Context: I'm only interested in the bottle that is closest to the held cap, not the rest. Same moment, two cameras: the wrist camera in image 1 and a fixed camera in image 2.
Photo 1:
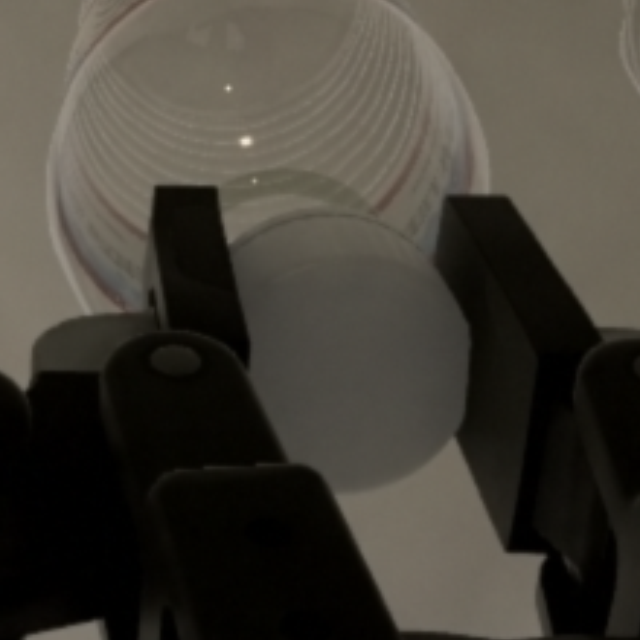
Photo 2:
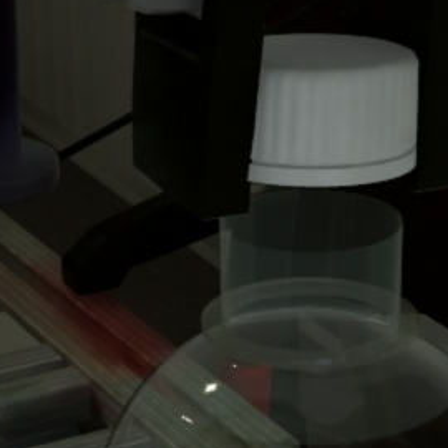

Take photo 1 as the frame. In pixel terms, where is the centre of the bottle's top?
(281, 284)
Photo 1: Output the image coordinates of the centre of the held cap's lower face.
(319, 325)
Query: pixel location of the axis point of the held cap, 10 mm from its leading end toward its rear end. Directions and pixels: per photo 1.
(334, 361)
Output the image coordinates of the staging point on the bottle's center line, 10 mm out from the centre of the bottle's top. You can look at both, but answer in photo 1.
(288, 317)
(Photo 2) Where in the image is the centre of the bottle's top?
(309, 315)
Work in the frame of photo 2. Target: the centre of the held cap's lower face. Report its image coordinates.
(309, 160)
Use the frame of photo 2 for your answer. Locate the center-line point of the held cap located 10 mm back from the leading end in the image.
(311, 86)
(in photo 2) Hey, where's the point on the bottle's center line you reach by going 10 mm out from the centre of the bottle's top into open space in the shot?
(310, 246)
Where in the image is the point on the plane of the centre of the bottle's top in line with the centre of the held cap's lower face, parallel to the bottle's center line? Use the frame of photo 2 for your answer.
(309, 302)
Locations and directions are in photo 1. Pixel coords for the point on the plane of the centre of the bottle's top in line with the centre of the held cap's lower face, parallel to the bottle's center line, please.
(302, 255)
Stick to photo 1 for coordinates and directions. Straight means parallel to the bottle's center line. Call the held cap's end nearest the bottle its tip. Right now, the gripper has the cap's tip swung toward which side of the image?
Left
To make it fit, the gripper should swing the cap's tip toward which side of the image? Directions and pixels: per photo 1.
Right
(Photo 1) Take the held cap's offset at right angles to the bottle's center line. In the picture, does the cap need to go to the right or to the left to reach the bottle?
It needs to go to the left.
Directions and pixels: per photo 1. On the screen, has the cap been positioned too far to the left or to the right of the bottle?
It has been positioned too far to the right.
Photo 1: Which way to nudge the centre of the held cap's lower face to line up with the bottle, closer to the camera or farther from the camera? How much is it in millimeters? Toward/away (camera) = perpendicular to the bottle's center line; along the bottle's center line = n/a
farther, 3.3 mm
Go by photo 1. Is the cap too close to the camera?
Yes.
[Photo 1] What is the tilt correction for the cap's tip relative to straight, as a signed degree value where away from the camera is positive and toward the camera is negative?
-2°
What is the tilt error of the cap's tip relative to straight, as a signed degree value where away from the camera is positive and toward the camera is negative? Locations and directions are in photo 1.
+2°
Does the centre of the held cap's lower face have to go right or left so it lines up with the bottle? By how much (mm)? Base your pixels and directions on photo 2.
right, 0.1 mm
